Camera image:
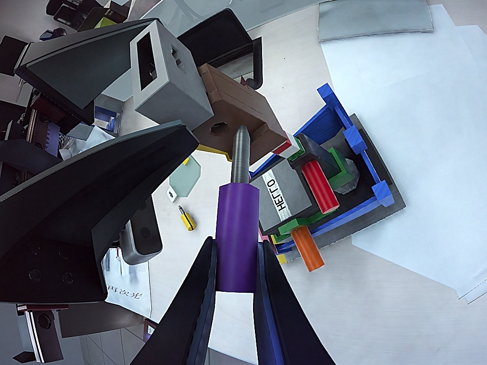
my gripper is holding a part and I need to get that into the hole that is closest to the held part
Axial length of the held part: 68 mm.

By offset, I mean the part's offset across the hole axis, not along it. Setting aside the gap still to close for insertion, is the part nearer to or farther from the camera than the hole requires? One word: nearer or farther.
farther
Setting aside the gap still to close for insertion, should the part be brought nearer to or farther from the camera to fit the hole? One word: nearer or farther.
nearer
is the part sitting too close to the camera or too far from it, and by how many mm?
too far from the camera, 2.0 mm
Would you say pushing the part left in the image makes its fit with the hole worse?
No
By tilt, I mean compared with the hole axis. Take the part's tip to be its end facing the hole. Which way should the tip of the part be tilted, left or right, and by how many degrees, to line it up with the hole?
Left, 21 degrees
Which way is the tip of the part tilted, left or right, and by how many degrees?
Right, 21 degrees
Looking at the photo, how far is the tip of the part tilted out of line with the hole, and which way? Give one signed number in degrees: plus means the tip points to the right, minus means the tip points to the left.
21°
